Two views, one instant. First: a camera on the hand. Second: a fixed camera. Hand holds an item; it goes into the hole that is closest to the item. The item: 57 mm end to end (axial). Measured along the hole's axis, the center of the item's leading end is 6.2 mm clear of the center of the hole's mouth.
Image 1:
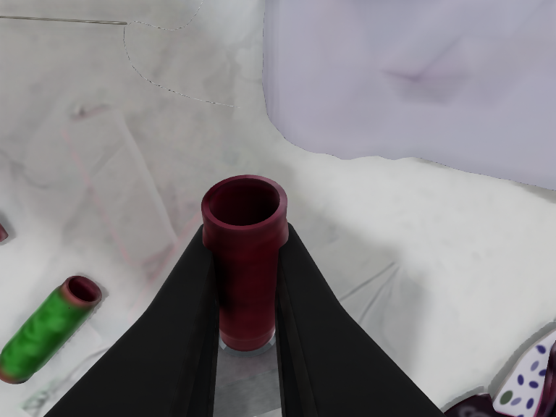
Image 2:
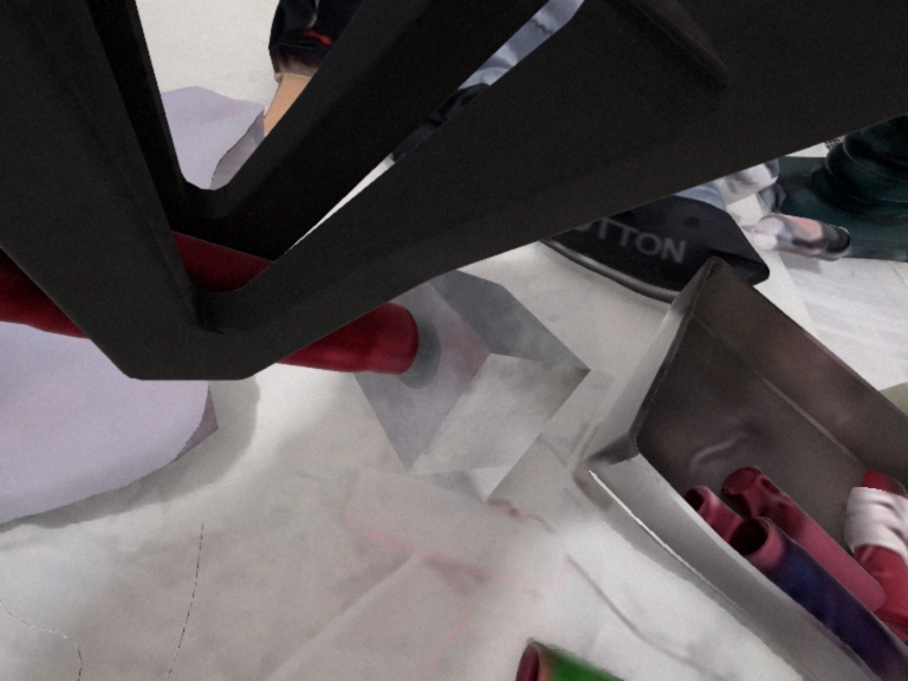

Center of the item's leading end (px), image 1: (248, 329)
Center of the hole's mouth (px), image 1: (248, 332)
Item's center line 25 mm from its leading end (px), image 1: (246, 286)
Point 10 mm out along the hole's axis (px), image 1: (248, 315)
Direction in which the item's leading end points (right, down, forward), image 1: [-0.04, 0.59, 0.81]
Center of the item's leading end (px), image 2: (395, 339)
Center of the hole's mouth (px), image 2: (413, 349)
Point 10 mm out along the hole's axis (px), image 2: (372, 343)
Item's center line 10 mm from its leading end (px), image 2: (351, 329)
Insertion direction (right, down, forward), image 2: [0.71, 0.13, 0.70]
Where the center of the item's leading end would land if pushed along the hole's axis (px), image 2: (419, 343)
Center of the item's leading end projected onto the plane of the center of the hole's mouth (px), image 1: (247, 339)
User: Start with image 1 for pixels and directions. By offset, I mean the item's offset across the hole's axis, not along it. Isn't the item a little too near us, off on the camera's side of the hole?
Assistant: Yes
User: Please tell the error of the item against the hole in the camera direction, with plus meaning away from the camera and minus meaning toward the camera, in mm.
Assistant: -2 mm
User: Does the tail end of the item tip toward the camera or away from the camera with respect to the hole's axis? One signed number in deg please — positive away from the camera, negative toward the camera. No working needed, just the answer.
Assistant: -4
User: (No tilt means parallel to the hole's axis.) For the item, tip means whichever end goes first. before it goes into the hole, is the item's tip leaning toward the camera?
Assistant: no
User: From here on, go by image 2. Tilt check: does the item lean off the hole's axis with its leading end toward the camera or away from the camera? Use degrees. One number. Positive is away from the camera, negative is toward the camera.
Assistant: 4
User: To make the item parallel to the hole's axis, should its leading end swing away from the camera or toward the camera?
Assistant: Toward
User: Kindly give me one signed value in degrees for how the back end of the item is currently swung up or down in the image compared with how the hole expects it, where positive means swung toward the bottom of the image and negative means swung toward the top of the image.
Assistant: -2°
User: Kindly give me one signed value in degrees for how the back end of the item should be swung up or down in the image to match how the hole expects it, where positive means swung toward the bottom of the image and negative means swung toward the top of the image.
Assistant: +2°
